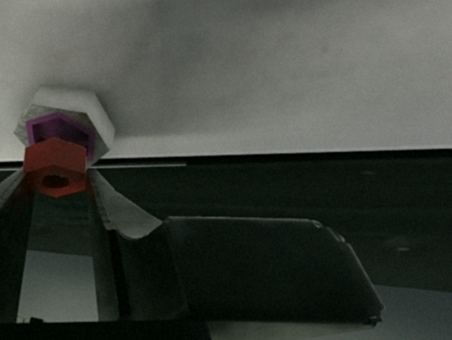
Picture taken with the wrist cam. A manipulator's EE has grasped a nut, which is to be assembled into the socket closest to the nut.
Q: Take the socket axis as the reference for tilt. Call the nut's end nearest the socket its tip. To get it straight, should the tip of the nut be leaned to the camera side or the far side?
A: Lean it 4° to the far side.

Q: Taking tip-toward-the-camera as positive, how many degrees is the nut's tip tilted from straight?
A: 4 degrees

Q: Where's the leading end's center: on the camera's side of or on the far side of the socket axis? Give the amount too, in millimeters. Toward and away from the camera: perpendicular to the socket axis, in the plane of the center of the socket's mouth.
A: Camera's side, 1 mm

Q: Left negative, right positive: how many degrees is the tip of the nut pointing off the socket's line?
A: -15°

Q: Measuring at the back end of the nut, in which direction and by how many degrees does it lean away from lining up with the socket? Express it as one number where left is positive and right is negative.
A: -15°

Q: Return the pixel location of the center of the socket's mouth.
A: (60, 141)

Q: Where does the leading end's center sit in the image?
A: (56, 156)

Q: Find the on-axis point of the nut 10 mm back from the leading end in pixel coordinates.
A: (55, 174)

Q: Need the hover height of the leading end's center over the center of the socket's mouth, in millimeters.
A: 11 mm

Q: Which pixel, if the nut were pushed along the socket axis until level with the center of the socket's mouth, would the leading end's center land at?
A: (61, 140)

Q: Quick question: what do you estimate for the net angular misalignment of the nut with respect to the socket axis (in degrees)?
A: 15°

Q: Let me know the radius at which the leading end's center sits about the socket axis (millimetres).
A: 1 mm
